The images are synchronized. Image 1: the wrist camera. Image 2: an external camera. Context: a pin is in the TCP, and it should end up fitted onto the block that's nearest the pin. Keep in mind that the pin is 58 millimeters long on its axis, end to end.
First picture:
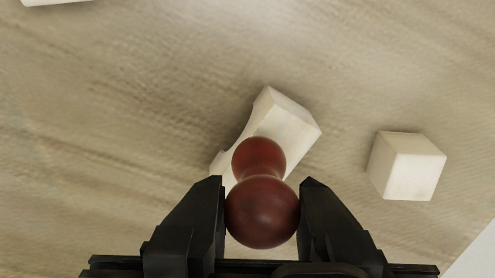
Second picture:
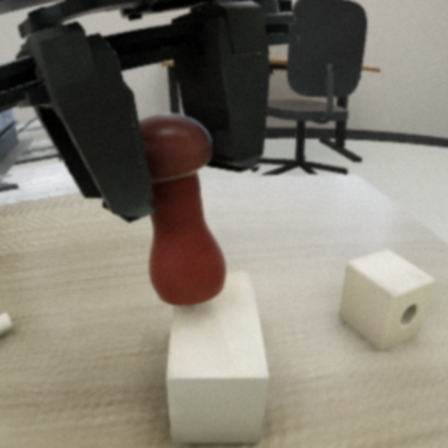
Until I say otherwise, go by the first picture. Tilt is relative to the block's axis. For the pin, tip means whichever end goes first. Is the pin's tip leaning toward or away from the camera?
It's leaning away from the camera.
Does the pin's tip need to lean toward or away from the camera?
It needs to lean toward the camera.
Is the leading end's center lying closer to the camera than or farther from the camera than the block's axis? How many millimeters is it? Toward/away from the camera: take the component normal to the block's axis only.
9.5 mm closer
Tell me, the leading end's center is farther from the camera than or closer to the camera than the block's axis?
closer
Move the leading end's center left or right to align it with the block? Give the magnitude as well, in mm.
1.7 mm right
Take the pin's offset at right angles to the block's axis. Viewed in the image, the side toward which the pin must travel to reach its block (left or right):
Right
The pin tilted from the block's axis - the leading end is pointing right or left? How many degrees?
4° right
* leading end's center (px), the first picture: (258, 157)
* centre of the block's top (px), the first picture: (263, 165)
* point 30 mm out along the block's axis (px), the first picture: (272, 200)
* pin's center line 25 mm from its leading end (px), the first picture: (260, 182)
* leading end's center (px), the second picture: (190, 288)
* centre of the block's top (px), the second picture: (215, 315)
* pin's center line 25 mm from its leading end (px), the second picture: (177, 219)
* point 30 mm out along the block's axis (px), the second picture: (214, 233)
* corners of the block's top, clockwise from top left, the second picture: (175, 271), (251, 270), (269, 377), (165, 378)
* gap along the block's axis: 7.5 mm
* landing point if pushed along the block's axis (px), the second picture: (191, 306)
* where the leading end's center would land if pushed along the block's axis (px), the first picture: (256, 149)
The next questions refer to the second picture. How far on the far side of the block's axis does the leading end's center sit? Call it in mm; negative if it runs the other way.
+5.5
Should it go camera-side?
Yes.
